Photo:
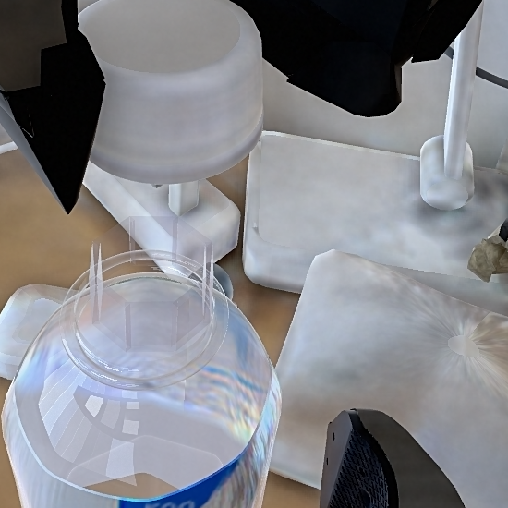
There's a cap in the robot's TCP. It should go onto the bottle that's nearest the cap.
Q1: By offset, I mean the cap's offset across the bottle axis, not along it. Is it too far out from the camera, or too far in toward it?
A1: Too far in toward the camera, 1.8 mm.
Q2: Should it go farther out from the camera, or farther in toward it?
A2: Farther out from the camera, 1.8 mm.
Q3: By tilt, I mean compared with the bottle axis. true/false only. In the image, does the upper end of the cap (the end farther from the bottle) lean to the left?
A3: true
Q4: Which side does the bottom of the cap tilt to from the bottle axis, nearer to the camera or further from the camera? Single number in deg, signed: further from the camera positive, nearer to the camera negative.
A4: -3
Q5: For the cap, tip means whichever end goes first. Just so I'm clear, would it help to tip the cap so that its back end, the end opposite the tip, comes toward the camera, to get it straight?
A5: Yes
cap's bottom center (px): (170, 124)
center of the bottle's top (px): (152, 259)
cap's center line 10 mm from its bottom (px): (166, 71)
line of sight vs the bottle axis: 41 deg
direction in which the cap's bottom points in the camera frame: [-0.07, 0.75, 0.66]
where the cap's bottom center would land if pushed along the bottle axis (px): (166, 266)
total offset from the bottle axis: 3.2 mm
